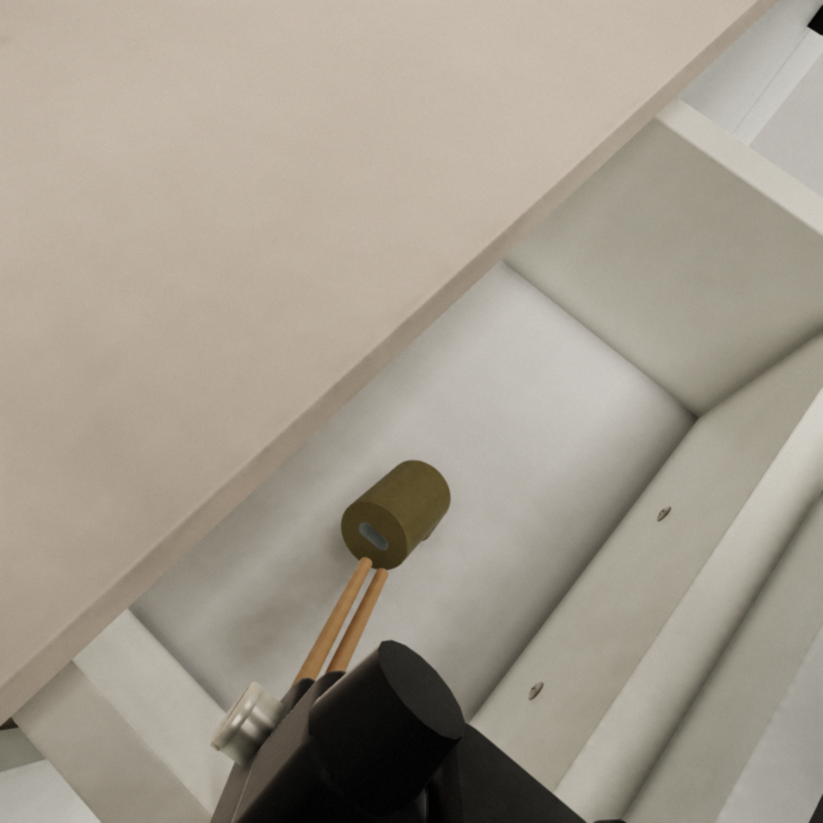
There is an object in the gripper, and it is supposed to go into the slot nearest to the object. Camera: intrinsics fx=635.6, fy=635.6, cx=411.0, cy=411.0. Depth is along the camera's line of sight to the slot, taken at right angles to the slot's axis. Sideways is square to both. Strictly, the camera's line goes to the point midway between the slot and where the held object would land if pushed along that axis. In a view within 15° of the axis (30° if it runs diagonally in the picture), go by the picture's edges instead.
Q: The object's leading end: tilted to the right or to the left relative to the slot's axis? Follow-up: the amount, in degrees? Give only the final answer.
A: Left, 12°
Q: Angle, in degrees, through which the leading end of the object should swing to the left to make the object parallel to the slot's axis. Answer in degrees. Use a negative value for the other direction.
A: -12
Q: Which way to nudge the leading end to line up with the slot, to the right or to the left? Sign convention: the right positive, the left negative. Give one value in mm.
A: -8.5
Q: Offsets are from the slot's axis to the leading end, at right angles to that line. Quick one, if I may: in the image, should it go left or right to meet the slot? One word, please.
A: left
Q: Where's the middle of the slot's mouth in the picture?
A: (373, 536)
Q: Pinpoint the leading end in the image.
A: (375, 566)
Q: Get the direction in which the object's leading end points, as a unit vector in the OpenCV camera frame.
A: [0.27, -0.43, 0.86]
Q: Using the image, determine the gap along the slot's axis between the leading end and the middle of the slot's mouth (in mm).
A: 12.9 mm
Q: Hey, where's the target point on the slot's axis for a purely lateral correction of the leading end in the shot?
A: (356, 552)
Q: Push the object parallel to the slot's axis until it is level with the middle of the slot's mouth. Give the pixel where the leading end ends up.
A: (391, 548)
